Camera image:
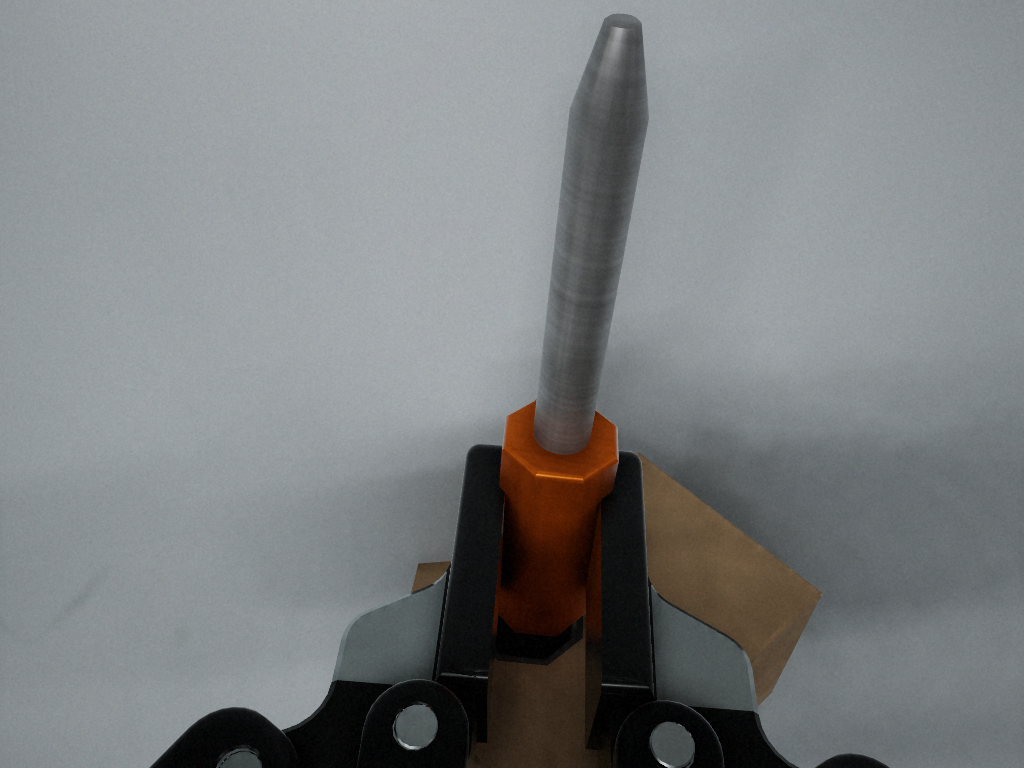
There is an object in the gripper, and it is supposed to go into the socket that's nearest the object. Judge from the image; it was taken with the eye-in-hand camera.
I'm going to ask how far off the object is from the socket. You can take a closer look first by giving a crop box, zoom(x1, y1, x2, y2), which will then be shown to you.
zoom(310, 320, 740, 750)
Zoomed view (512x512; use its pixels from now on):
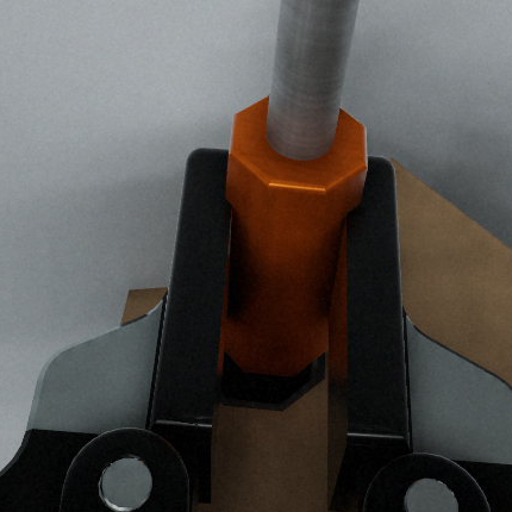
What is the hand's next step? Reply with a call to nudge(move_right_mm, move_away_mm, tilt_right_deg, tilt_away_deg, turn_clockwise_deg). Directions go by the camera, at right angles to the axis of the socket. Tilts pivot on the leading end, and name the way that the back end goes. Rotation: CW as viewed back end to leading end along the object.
nudge(-1.6, -1.9, 0, 2, 0)
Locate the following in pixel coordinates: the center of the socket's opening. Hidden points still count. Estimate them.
[257, 347]
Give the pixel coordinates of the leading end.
[271, 328]
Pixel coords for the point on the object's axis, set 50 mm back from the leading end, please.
[309, 71]
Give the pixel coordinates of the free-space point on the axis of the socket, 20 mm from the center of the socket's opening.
[267, 258]
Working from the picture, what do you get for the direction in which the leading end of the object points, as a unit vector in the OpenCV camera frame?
[-0.06, 0.74, 0.67]
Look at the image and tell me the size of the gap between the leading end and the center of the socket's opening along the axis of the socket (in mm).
2.2 mm
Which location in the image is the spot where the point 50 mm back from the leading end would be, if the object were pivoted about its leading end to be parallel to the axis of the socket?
[306, 60]
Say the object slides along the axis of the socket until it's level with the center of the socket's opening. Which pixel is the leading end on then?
[269, 337]
